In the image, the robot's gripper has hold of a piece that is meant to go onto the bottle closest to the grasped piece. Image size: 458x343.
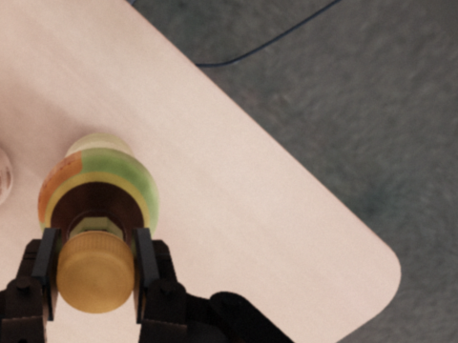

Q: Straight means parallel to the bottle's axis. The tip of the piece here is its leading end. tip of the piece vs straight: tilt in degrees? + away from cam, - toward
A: -6.1°

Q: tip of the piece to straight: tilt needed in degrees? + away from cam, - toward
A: +6.1°

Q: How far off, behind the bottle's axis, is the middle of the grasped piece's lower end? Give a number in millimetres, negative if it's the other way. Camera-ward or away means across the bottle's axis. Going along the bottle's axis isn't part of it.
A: 0

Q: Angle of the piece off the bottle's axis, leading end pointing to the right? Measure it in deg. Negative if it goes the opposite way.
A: 0.1

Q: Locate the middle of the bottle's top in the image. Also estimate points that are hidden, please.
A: (95, 252)

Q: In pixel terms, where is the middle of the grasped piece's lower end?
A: (95, 262)

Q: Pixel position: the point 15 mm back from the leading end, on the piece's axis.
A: (95, 282)

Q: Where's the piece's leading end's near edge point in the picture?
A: (96, 229)

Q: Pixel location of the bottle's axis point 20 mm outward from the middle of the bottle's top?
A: (95, 271)

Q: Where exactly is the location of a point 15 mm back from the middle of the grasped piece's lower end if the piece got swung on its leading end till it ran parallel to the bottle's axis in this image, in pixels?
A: (95, 279)

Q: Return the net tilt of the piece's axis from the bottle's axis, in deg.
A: 6.1°
